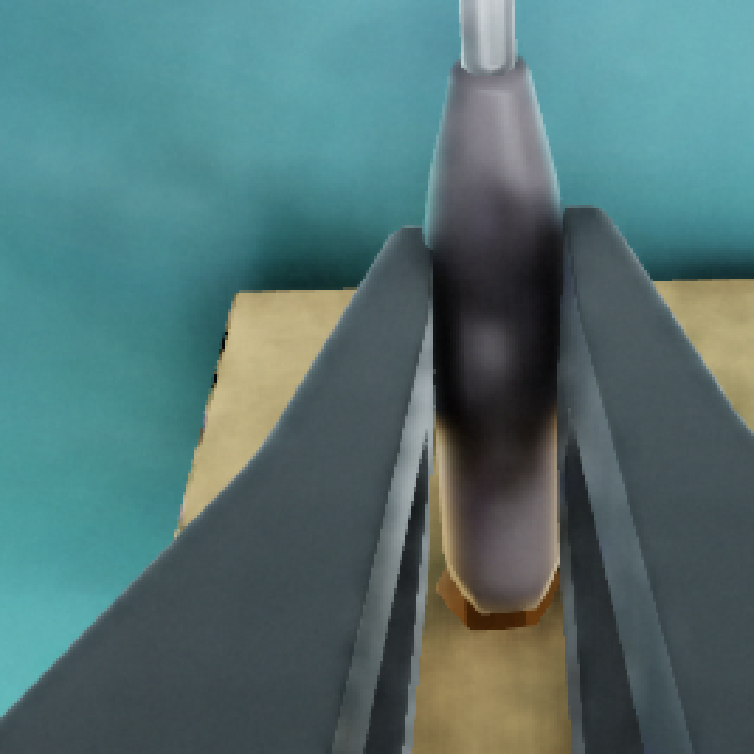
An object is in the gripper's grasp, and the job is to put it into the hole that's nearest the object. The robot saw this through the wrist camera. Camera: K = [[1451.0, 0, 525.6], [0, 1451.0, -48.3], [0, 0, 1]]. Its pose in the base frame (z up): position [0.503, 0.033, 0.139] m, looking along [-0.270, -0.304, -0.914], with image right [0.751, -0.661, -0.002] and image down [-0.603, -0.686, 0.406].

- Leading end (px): (504, 578)
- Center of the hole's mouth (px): (498, 582)
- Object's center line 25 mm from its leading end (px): (498, 363)
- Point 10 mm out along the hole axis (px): (497, 494)
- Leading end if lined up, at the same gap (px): (498, 577)
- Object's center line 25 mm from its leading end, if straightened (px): (500, 346)
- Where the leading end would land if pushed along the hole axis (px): (504, 583)
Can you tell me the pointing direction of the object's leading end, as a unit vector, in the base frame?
[-0.65, -0.76, -0.08]
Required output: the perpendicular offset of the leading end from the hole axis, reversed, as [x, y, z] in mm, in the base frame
[-0.4, 0.3, -0.1]
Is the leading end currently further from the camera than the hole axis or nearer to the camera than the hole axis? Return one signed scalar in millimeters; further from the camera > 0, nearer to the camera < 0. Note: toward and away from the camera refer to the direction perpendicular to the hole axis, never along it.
-0.1
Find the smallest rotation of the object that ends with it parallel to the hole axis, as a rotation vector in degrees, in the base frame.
[-3, 3, 0]
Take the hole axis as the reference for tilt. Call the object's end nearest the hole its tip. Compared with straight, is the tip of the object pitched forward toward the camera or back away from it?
The tip is pitched back away from the camera.
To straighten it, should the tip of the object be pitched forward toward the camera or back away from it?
The tip should be pitched forward toward the camera.
